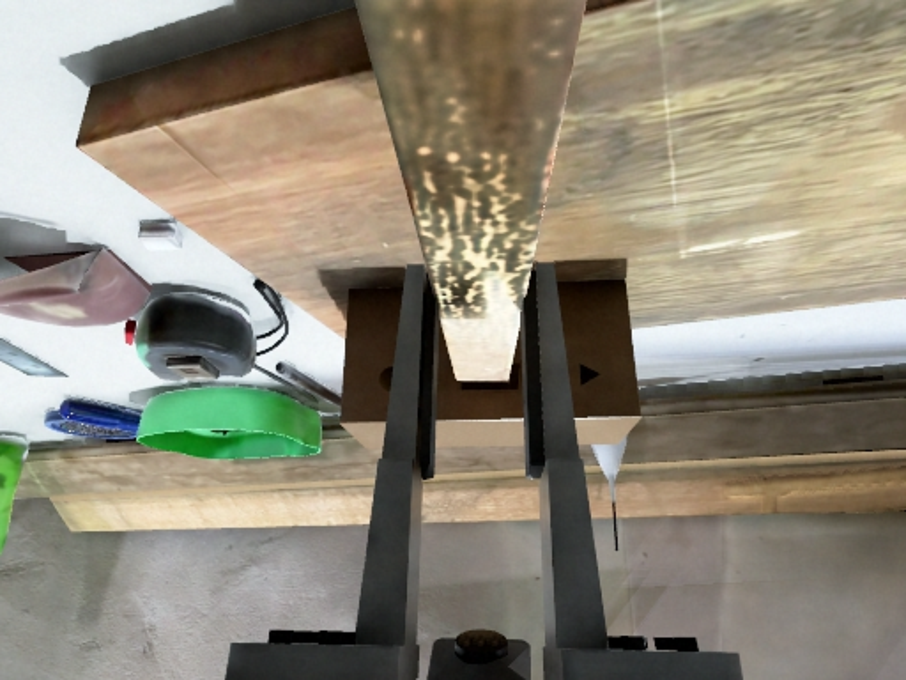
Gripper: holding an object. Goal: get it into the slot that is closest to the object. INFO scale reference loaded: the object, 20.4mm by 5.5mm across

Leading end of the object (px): (482, 373)
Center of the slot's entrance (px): (488, 376)
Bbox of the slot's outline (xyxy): [456, 363, 521, 390]
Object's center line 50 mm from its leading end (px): (481, 344)
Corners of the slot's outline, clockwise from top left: (456, 364), (520, 363), (521, 388), (456, 390)
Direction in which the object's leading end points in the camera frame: [0.05, 0.24, 0.97]
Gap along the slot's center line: 4 mm
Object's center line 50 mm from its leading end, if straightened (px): (477, 325)
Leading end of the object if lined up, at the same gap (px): (488, 373)
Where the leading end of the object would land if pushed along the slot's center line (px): (482, 377)

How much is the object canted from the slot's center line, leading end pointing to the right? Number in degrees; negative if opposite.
-1

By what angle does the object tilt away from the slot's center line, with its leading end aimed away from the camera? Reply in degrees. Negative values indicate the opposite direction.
7

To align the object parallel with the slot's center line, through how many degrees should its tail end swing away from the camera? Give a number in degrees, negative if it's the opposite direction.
7

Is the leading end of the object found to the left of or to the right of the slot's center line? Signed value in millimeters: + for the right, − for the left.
-2
